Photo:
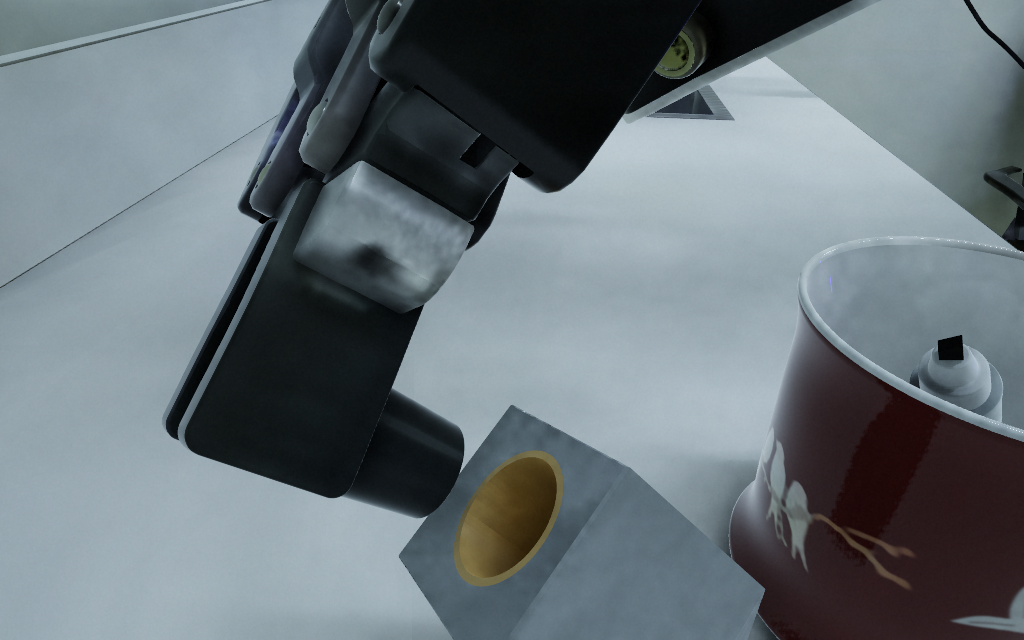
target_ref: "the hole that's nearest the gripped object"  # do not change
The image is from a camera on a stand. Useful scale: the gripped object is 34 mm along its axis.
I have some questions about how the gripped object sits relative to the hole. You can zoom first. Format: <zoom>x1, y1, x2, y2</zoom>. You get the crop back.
<zoom>330, 310, 660, 640</zoom>
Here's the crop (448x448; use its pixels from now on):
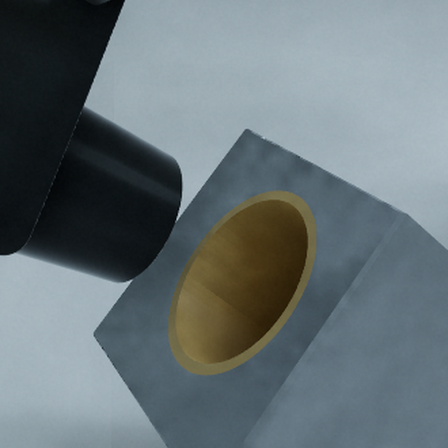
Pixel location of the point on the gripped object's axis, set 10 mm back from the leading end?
(75, 188)
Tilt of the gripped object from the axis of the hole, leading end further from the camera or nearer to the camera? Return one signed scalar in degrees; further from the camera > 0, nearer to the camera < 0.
2.1
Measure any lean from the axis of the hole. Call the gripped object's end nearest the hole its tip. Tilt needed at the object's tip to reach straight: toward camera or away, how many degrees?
Toward, 2.1°
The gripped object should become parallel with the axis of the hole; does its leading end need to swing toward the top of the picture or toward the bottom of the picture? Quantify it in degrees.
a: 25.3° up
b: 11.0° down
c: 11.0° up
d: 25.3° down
b
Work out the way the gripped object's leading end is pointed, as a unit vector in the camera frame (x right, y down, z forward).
[0.74, 0.45, 0.50]
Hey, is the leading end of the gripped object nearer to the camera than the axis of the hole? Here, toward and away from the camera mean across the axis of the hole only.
No
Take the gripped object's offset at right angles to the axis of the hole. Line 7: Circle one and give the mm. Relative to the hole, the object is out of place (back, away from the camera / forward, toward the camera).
Back, away from the camera, 4.5 mm
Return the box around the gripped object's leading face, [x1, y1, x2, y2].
[102, 153, 185, 284]
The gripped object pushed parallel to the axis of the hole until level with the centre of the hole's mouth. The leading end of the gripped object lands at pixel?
(218, 272)
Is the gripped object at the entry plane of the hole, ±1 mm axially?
No
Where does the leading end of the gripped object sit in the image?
(142, 217)
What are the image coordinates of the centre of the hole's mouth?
(239, 277)
